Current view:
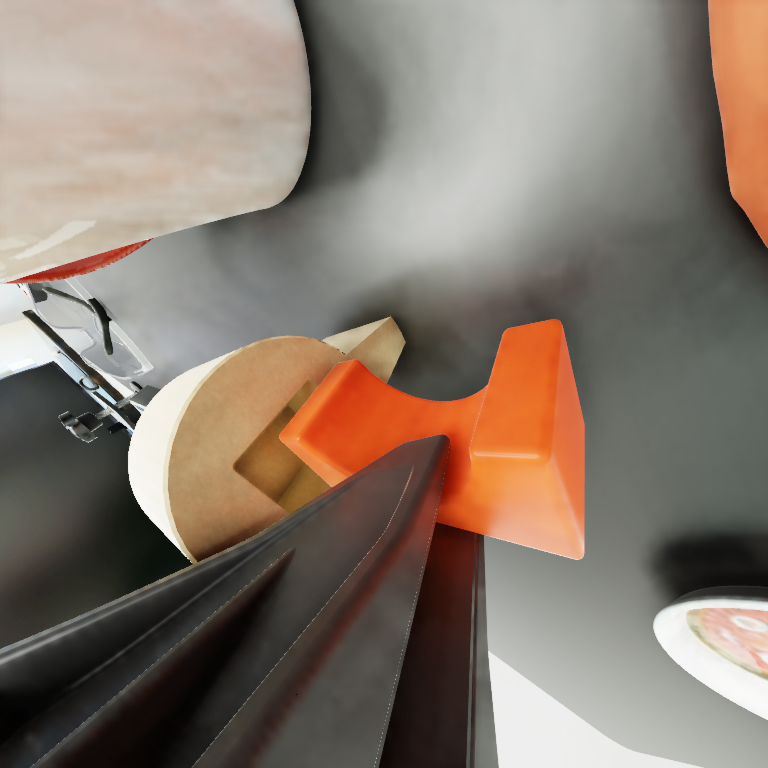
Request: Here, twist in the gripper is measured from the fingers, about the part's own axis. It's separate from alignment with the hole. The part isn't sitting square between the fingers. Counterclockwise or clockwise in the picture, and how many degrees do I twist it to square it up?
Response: Clockwise, 11.1°

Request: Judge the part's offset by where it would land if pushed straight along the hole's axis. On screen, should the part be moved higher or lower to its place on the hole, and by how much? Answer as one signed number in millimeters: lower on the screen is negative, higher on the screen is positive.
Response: -7 mm

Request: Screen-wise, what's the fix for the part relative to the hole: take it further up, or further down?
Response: Take it further down on the screen.

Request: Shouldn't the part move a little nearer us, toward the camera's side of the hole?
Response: Yes
